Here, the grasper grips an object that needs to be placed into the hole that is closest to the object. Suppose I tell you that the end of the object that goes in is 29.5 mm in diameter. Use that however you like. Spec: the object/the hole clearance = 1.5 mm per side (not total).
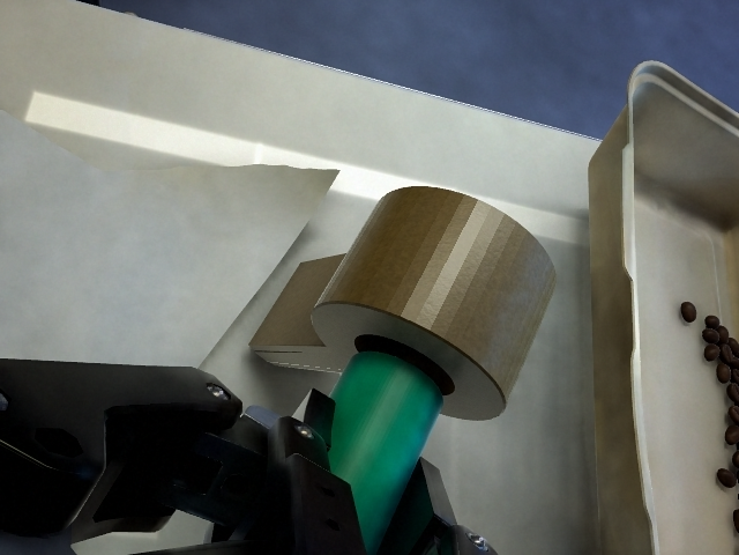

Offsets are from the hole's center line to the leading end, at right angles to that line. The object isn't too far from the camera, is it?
No, it isn't.
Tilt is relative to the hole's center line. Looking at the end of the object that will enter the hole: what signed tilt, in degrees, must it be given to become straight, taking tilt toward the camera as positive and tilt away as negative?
9°
